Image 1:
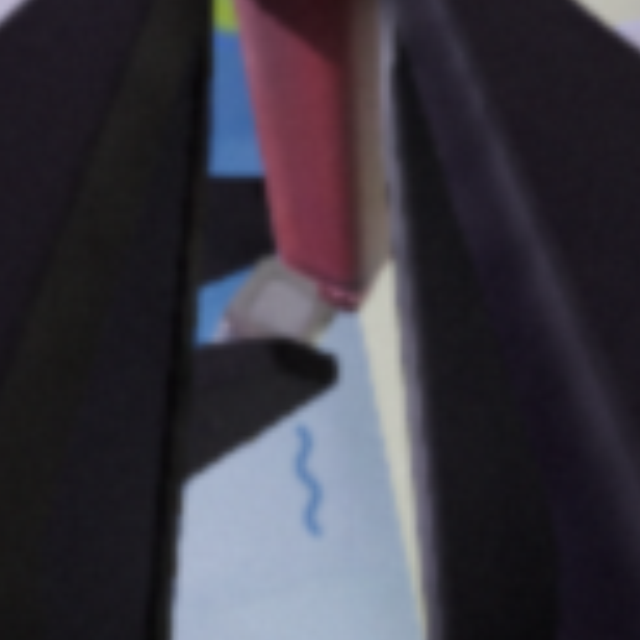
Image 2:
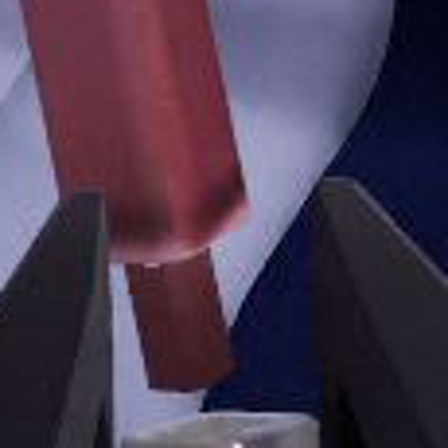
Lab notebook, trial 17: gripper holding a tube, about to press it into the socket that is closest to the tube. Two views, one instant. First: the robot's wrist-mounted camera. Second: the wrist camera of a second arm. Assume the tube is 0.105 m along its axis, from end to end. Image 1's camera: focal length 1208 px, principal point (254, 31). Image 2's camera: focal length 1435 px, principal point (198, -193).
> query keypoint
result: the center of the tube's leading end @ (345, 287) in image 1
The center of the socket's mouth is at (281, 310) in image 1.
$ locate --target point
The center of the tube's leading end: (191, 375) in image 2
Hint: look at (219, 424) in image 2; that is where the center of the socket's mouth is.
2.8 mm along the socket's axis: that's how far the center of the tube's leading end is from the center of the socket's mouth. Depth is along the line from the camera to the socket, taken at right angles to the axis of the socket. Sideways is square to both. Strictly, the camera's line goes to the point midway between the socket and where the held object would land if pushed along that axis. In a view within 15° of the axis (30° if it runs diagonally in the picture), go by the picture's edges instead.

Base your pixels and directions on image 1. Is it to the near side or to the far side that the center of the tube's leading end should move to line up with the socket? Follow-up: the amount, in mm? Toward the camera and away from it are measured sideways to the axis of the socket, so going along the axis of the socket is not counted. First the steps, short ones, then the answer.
Image 1: leading end at (345, 287), socket at (281, 310)
Image 2: leading end at (191, 375), socket at (219, 424)
Let g be the gap along the axis, d the offset away from image 1's camera, and s the offset to the right in image 1
s ≈ 5.6 mm
In image 1 it looks 6.2 mm out along the axis: 0.36 g + 0.93 d - 0.05 s = 6.2
In image 2 it looks 3.8 mm out along the axis: 0.99 g + 0.07 d + 0.12 s = 3.8
Solving: g = 2.7 mm, d = 5.9 mm
So: Near side, 5.9 mm
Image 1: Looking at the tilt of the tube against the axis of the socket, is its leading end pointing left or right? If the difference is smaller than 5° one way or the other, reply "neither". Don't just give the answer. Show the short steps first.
Leading end at (345, 287)
50 mm back along its center line: (322, 48)
If it were straight, that would be at (457, 101)
The difference has a component of 144.5 px left
At about 10.81 px/mm, that's 144.5 / 10.81 = 13.4 mm
Its tail end leans asin(13.4 / 50) = 16° that way, so its leading end points right
So: Right
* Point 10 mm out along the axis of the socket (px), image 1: (295, 283)
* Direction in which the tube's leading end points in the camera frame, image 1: [0.10, 0.62, 0.78]
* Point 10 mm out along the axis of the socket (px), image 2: (209, 284)
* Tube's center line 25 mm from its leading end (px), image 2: (128, 69)
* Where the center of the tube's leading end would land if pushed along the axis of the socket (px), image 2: (193, 412)
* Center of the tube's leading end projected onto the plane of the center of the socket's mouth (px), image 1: (340, 295)
